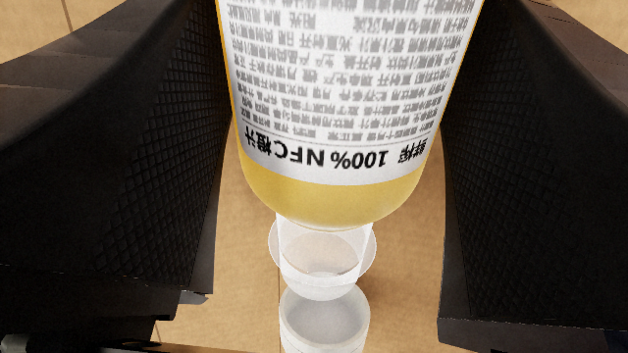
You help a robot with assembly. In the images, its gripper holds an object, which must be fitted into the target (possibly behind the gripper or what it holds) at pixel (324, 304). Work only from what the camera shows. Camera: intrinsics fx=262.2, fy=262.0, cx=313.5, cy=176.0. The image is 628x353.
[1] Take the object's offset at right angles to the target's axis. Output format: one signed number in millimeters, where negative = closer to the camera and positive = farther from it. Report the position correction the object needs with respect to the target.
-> -5.8

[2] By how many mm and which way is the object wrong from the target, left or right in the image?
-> 3.5 mm left

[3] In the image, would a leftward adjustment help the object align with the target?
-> No

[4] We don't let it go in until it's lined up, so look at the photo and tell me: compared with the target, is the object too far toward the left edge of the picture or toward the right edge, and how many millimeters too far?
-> Toward the left edge, 3.5 mm

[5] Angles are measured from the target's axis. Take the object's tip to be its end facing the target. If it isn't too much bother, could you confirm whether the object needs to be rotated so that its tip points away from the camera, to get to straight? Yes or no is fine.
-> No
